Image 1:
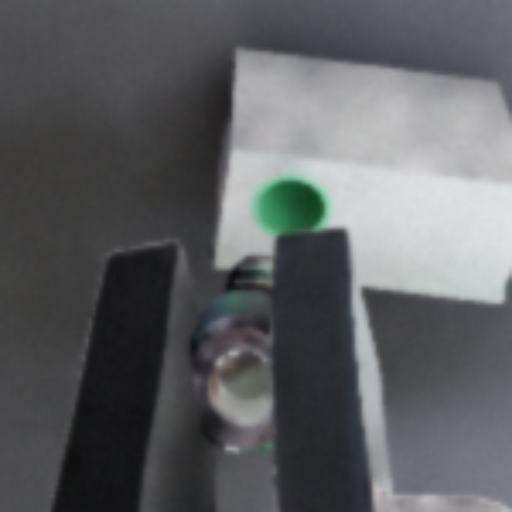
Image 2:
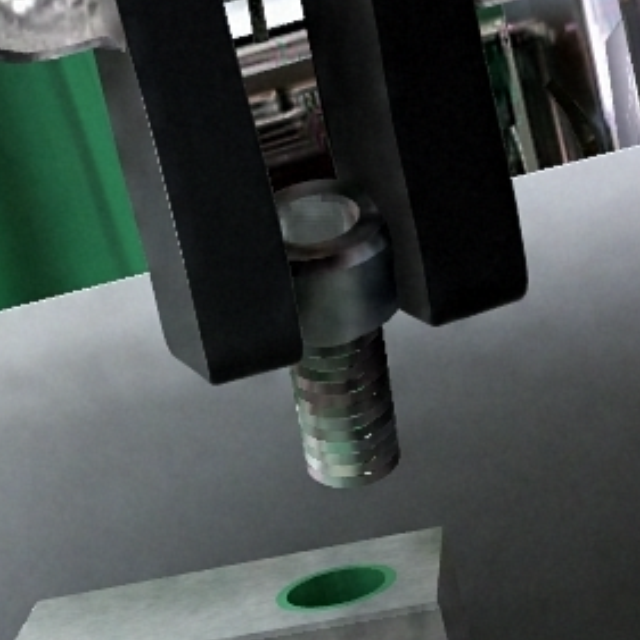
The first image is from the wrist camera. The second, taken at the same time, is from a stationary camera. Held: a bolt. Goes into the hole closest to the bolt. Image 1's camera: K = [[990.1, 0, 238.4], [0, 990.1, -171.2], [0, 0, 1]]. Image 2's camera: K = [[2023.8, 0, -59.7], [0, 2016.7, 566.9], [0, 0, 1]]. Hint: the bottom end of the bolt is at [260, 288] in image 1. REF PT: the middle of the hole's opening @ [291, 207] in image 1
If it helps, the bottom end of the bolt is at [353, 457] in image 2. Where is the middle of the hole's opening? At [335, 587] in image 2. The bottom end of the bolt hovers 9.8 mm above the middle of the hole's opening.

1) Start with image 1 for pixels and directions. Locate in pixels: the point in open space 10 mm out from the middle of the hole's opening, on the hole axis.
[293, 266]
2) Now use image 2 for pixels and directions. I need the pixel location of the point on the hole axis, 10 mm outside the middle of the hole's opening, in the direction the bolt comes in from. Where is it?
[309, 477]
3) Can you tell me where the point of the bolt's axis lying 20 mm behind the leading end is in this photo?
[322, 263]
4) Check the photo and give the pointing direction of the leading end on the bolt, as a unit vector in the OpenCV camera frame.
[0.25, 0.73, 0.63]
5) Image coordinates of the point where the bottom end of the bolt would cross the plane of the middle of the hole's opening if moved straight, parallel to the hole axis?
[378, 564]
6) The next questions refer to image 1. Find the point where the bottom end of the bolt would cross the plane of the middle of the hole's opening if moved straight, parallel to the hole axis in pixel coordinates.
[260, 229]
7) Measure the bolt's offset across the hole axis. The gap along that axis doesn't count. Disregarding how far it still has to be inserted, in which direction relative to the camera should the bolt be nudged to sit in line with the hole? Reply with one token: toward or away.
toward
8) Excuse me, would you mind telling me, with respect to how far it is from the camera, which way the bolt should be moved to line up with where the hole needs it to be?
Nearer the camera
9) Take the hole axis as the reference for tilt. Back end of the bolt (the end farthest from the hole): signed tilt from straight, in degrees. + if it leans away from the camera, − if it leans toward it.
-23°
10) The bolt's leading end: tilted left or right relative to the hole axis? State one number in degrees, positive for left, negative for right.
-3
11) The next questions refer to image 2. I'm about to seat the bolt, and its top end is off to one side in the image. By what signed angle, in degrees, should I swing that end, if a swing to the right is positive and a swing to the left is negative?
-3°
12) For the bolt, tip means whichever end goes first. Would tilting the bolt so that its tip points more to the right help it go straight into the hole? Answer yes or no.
yes
